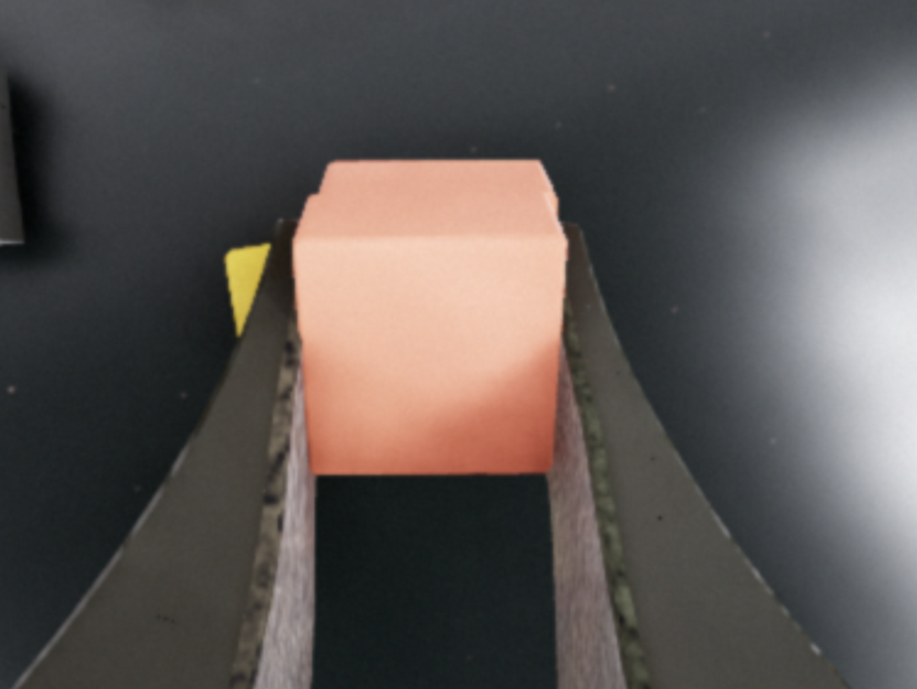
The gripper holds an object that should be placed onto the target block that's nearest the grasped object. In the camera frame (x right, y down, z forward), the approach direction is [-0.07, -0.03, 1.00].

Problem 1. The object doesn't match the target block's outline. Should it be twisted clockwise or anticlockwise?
anticlockwise

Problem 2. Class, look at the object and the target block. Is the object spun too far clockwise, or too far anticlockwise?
clockwise

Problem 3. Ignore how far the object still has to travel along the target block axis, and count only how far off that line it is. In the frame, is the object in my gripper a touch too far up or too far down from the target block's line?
up

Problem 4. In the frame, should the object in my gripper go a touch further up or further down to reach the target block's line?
down

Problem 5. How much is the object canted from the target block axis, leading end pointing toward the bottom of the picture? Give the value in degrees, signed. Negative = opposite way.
-23

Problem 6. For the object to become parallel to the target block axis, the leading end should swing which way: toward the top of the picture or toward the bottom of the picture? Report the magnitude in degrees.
Down, 23°

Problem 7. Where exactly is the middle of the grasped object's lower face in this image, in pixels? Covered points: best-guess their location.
[434, 263]

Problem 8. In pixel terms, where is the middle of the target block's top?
[343, 333]

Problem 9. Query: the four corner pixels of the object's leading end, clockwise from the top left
[326, 160], [542, 158], [531, 357], [337, 359]

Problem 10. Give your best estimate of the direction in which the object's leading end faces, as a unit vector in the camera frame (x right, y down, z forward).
[0.00, -0.41, 0.91]

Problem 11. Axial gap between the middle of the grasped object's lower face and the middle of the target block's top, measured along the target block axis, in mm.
Unclear when looking along the axis: probably 2 to 18 mm. A look from the side would help.

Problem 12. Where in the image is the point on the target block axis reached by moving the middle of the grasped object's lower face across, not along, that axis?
[342, 338]

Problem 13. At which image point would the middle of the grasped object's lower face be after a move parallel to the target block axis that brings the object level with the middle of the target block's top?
[429, 263]
